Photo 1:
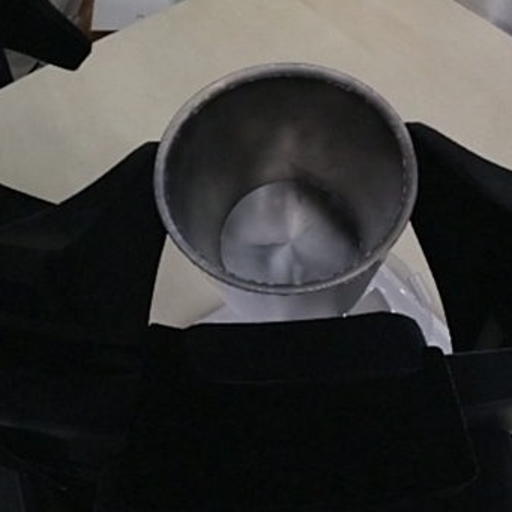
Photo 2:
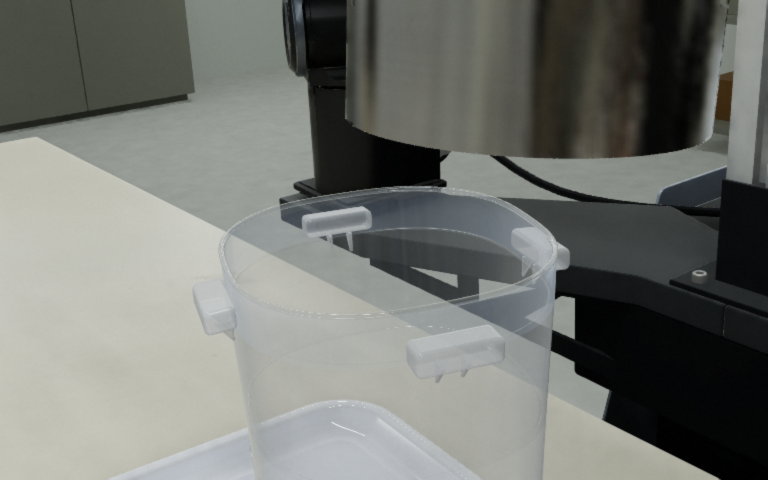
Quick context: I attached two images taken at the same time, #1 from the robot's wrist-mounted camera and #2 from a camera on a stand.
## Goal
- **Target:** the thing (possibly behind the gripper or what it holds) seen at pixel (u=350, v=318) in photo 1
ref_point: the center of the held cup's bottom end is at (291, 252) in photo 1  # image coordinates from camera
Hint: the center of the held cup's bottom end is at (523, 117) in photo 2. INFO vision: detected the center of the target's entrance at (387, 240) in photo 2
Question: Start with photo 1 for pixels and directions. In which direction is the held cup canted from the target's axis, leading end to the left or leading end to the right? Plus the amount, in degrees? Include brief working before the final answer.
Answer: Leading end at (291, 252)
50 mm back along its center line: (287, 206)
If it were straight, that would be at (296, 200)
The difference has a component of 8.7 px to the left
At about 3.18 px/mm, that's 8.7 / 3.18 = 2.7 mm
Its top leans asin(2.7 / 50) = 3° that way, so its leading end points to the right
=> right, 3°
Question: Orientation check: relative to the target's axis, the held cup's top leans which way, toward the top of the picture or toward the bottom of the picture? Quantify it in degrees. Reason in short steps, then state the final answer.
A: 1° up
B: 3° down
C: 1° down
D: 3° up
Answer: Leading end at (291, 252)
50 mm back along its center line: (287, 206)
If it were straight, that would be at (296, 200)
The difference has a component of 6.4 px toward the bottom of the picture
At about 2.78 px/mm, that's 6.4 / 2.78 = 2.3 mm
Its top leans asin(2.3 / 50) = 3° that way, so its leading end points toward the top of the picture
=> B
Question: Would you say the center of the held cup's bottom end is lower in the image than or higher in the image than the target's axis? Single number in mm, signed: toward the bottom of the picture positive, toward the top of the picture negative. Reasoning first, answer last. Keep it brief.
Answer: Leading end at (291, 252), target at (350, 318)
Gap along the axis ≈ 33.7 mm
Pushed straight in, it lands at (289, 274)
Its miss has a component of 44.8 px toward the top of the picture
Scale that way ≈ 1.94 px/mm
Offset = 44.8 / 1.94 = 23.1 mm
=> -23.1
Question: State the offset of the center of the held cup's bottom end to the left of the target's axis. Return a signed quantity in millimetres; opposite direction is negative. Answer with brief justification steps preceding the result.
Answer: Leading end at (291, 252), target at (350, 318)
Gap along the axis ≈ 33.7 mm
Pushed straight in, it lands at (289, 274)
Its miss has a component of 60.0 px to the left
Scale that way ≈ 2.12 px/mm
Offset = 60.0 / 2.12 = 28.3 mm
=> 28.3
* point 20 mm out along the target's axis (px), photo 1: (357, 309)
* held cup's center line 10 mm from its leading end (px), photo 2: (527, 65)
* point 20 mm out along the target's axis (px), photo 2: (384, 157)
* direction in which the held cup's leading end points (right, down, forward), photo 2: [-0.02, 0.95, 0.31]
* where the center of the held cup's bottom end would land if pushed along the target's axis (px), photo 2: (520, 277)
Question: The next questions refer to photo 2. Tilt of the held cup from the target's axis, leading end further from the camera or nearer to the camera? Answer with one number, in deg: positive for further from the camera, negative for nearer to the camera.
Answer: -3
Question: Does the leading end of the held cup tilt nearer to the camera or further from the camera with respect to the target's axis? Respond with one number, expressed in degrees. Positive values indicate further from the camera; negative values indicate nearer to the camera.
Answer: -3
